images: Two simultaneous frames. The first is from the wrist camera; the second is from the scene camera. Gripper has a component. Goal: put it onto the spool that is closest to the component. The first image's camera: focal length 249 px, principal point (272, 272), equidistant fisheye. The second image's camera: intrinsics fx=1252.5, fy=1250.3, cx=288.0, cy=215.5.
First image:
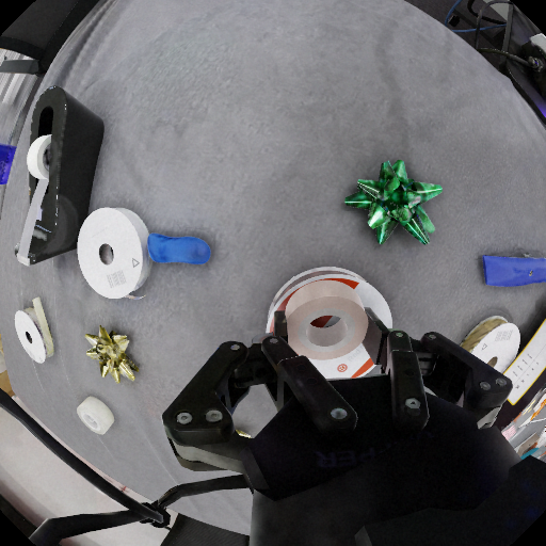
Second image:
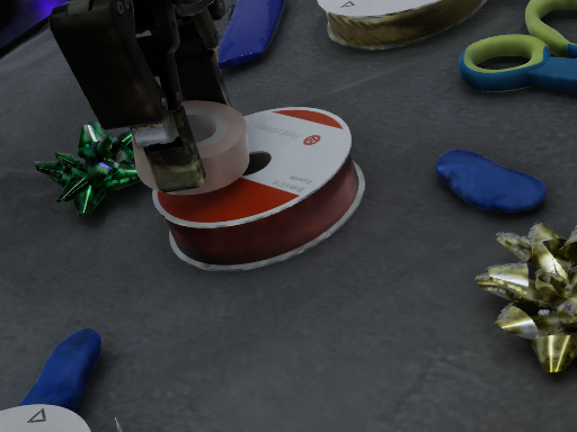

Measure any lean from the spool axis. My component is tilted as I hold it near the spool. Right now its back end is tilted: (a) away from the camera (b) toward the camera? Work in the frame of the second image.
b
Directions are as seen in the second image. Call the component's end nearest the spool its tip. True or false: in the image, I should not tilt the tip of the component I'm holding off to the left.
True
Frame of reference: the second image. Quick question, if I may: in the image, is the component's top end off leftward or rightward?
It is off 13.1° rightward.
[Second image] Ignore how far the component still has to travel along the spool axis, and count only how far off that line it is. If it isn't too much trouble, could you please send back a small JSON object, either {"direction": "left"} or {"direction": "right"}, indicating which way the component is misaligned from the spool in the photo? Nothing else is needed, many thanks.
{"direction": "left"}
